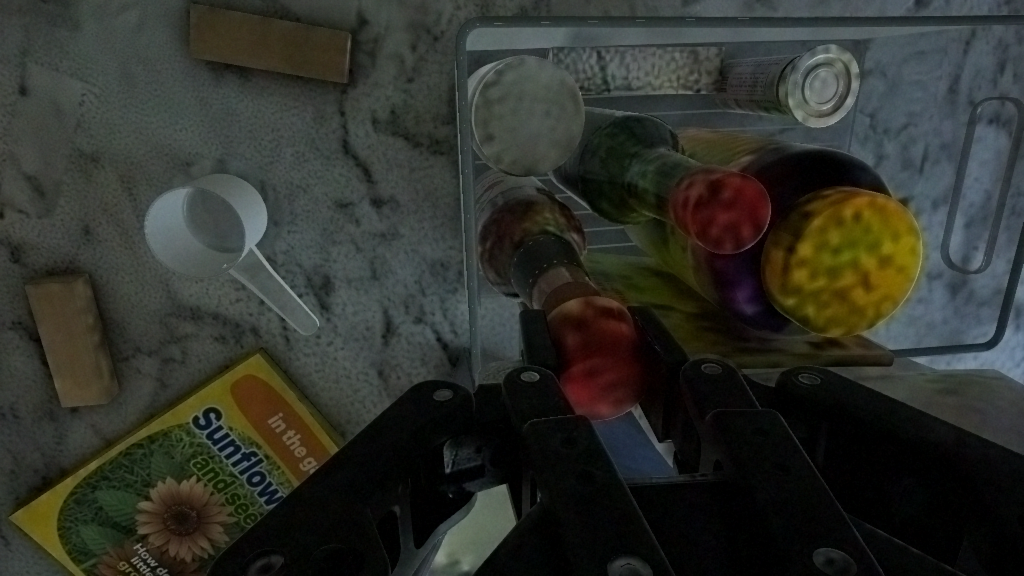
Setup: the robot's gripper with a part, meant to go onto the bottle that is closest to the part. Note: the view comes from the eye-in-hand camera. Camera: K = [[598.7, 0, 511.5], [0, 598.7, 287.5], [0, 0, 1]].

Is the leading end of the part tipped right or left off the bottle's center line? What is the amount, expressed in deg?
Right, 3°
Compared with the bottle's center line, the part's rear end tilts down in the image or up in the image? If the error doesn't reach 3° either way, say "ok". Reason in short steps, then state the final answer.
Leading end at (586, 332)
20 mm back along its center line: (599, 386)
If it were straight, that would be at (606, 363)
The difference has a component of 24.5 px down in the image
At about 3.65 px/mm, that's 24.5 / 3.65 = 6.7 mm
Its rear end leans asin(6.7 / 20) = 20° that way, so its leading end points up in the image
=> Down
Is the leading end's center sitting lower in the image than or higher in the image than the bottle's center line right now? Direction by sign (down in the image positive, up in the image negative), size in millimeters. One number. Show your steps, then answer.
Leading end at (586, 332), bottle at (573, 313)
Gap along the axis ≈ 25.0 mm
Pushed straight on, it lands at (566, 301)
Its miss has a component of 12.3 px up in the image
Scale that way ≈ 2.97 px/mm
Offset = 12.3 / 2.97 = 4.1 mm
=> -4.1
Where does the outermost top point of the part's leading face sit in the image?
(591, 295)
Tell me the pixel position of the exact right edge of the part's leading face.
(632, 331)
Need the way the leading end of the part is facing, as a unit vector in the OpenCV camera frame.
[-0.07, -0.62, 0.78]
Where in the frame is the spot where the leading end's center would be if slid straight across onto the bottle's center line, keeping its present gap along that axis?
(594, 345)
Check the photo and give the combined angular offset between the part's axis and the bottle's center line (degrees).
20°
